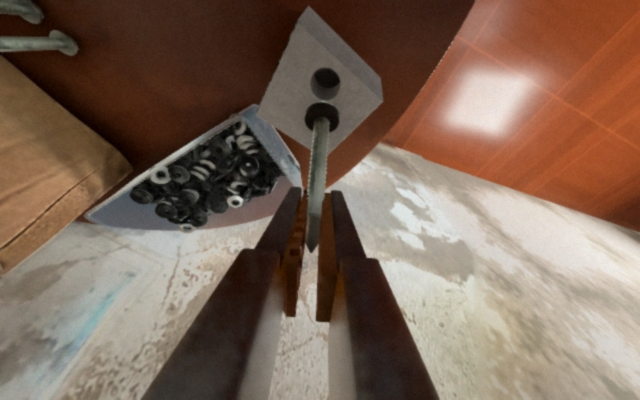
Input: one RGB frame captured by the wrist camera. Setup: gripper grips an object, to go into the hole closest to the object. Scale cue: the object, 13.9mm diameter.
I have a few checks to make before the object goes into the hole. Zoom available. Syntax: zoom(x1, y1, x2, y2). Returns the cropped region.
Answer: zoom(190, 30, 440, 280)
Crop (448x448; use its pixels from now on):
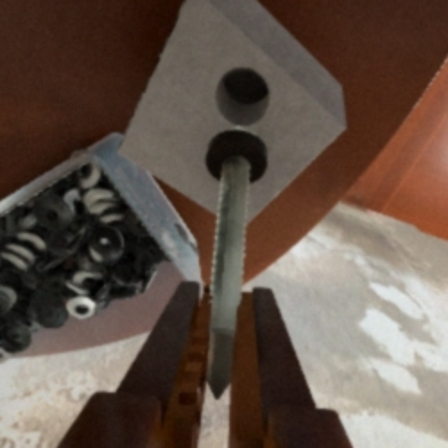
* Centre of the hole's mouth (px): (242, 98)
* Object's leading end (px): (238, 141)
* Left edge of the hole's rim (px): (215, 90)
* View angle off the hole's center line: 24°
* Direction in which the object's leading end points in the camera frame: [0.07, -0.94, 0.34]
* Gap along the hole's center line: 27.4 mm
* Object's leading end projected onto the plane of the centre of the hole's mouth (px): (250, 88)
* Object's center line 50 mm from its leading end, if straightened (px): (195, 326)
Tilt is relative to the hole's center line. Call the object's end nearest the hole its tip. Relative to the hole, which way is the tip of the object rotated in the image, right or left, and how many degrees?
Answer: Left, 7 degrees
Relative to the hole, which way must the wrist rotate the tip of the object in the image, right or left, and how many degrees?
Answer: Right, 7 degrees
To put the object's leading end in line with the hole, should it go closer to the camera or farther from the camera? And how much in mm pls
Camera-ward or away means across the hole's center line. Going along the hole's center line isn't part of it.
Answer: Farther, 3.1 mm
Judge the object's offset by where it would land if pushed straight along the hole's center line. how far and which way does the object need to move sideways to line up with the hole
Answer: 1.5 mm left
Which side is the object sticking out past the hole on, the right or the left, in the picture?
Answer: right
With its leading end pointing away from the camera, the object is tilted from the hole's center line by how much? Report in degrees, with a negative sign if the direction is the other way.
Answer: -15
